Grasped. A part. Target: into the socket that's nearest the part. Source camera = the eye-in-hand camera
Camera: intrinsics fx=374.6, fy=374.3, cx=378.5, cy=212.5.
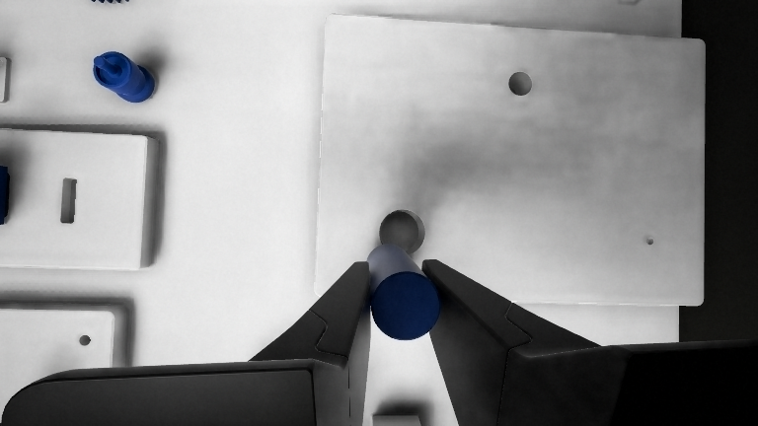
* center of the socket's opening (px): (402, 232)
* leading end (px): (388, 265)
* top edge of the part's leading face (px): (388, 243)
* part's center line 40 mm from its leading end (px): (401, 295)
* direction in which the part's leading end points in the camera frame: [-0.06, -0.05, 1.00]
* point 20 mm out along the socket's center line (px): (410, 233)
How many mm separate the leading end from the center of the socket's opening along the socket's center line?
Unclear when looking along the axis: roughly 0 to 15 mm. A look from the side would help.
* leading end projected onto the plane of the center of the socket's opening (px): (387, 265)
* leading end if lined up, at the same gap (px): (403, 232)
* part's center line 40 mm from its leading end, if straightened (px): (401, 283)
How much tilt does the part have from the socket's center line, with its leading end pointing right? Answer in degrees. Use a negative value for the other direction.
+0.1
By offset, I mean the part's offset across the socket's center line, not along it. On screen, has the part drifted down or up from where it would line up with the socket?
Down
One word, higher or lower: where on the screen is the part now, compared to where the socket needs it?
lower
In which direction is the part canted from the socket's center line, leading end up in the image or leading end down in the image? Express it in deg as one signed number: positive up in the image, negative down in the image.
+4.6
